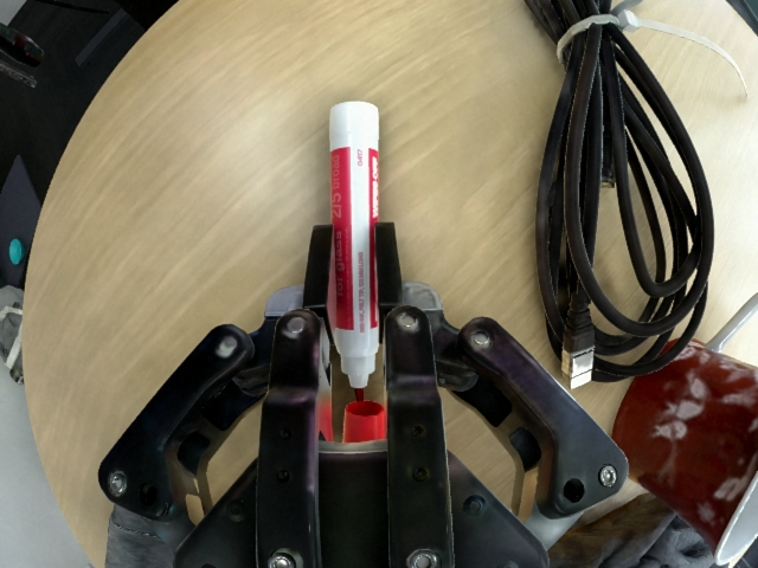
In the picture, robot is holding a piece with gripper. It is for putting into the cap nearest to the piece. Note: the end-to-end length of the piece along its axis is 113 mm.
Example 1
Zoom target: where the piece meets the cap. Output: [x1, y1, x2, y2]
[310, 300, 430, 420]
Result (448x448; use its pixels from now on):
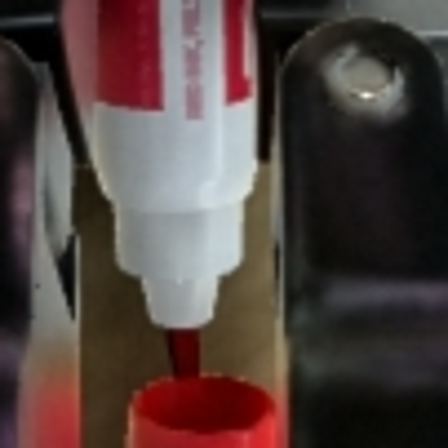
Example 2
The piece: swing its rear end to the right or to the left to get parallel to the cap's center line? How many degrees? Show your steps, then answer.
Leading end at (185, 374)
30 mm back along its center line: (176, 102)
If it were straight, that would be at (181, 101)
The difference has a component of 5.0 px to the left
At about 10.0 px/mm, that's 5.0 / 10.0 = 0.5 mm
Its rear end leans asin(0.5 / 30) = 1° that way, so its leading end points to the right
Answer: right, 1 deg
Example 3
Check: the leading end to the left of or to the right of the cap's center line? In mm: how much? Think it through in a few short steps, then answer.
Leading end at (185, 374), cap at (203, 404)
Gap along the axis ≈ 2.7 mm
Pushed straight in, it lands at (185, 396)
Its miss has a component of 17.9 px to the left
Scale that way ≈ 9.45 px/mm
Offset = 17.9 / 9.45 = 1.9 mm
Answer: left, 1.9 mm
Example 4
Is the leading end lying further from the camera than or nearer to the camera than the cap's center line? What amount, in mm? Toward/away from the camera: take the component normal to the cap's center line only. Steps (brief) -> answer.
Leading end at (185, 374), cap at (203, 404)
Gap along the axis ≈ 2.7 mm
Pushed straight in, it lands at (185, 396)
Its miss has a component of 8.0 px further from the camera
Scale that way ≈ 4.05 px/mm
Offset = 8.0 / 4.05 = 2.0 mm
Answer: further, 2.0 mm
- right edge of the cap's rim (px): (270, 403)
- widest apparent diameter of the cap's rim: 132 px
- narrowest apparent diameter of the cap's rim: 56 px
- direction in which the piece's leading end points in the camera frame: [0.02, 0.99, 0.12]
